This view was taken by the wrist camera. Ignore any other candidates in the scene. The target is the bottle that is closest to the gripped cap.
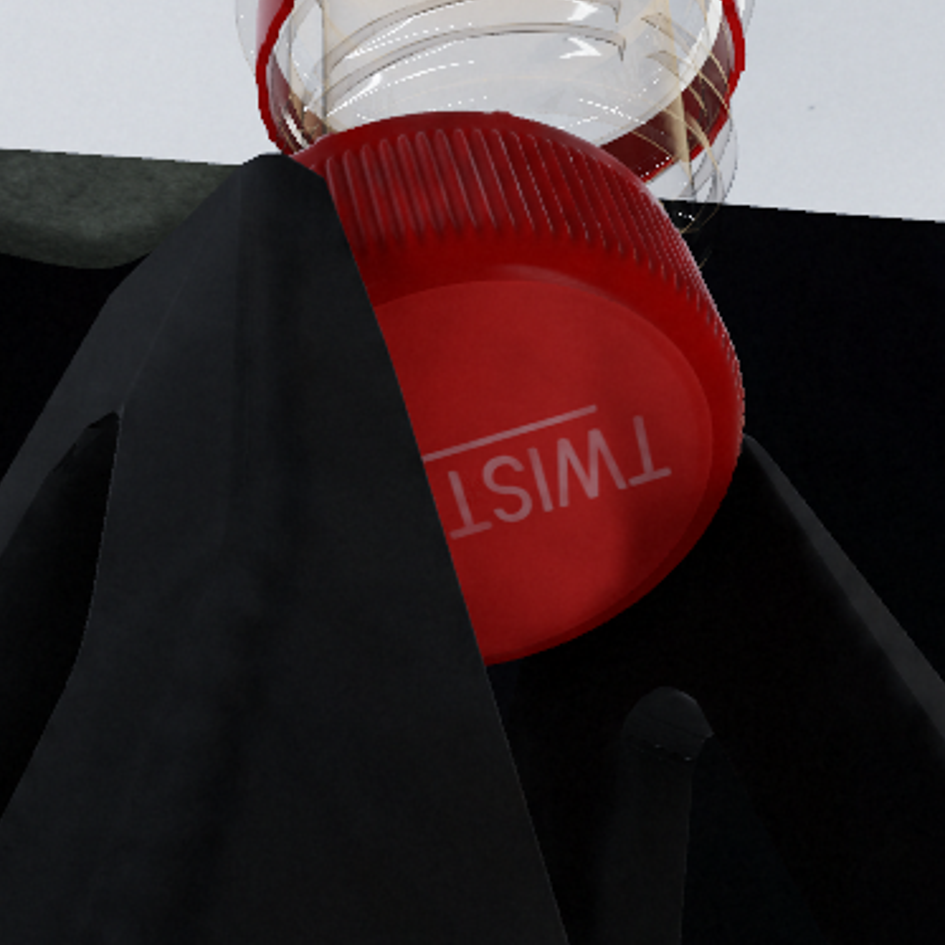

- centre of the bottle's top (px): (509,237)
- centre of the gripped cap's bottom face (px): (431,342)
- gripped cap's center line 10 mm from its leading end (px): (462,455)
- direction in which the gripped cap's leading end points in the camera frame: [-0.16, -0.61, 0.78]
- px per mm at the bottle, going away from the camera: 9.9
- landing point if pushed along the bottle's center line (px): (427,242)
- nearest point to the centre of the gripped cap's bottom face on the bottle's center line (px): (516,337)
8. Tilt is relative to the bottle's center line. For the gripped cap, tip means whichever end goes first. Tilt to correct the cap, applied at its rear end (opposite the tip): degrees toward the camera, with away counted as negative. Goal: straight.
-22°
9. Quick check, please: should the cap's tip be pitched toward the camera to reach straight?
Yes
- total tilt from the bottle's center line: 23°
